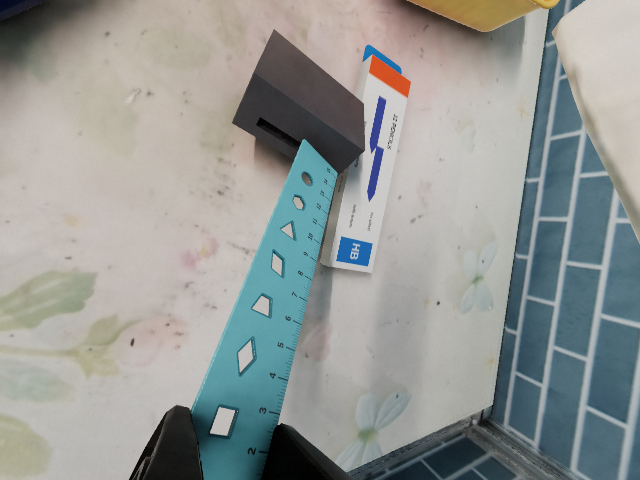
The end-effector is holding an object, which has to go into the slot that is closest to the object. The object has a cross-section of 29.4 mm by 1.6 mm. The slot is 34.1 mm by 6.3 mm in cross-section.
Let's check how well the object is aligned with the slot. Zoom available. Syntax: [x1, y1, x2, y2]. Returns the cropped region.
[200, 30, 500, 330]
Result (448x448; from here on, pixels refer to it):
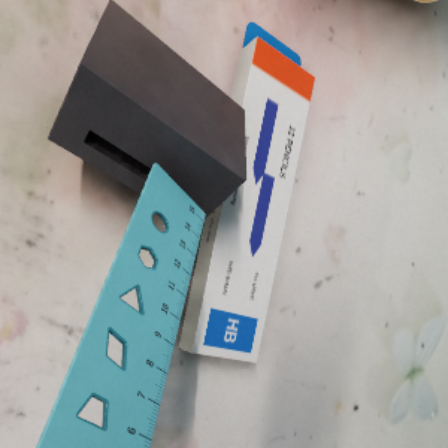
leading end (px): [180, 190]
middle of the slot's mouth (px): [125, 160]
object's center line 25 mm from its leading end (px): [167, 232]
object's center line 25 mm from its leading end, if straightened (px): [175, 235]
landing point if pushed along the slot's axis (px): [182, 172]
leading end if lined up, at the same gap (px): [120, 177]
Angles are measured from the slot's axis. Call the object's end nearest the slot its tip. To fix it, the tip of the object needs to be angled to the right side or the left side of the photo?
It needs to be angled to the left side.
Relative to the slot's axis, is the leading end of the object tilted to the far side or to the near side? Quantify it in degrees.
far side, 1.6°
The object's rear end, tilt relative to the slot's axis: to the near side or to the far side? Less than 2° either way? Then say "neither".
neither
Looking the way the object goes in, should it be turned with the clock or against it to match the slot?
Against it
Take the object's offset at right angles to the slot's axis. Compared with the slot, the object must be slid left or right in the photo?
Left
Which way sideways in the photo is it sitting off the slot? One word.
right
